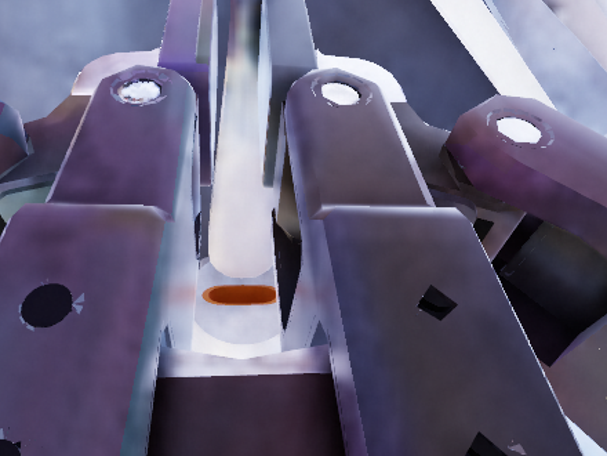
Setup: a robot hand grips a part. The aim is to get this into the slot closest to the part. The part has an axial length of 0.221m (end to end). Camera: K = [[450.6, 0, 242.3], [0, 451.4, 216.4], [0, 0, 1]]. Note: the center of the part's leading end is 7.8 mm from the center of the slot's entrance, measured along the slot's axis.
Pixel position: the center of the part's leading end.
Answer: [242, 275]

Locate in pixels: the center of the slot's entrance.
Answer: [242, 294]

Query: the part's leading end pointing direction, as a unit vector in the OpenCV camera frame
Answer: [-0.03, 0.70, 0.71]

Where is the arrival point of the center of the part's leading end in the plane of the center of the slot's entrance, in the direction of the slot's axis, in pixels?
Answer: [241, 290]

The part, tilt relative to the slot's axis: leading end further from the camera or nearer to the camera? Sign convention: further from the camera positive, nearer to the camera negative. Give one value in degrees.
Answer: 0

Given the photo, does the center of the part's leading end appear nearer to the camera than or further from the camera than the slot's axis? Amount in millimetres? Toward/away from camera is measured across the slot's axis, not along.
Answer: 1.8 mm further

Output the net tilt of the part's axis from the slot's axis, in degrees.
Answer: 0
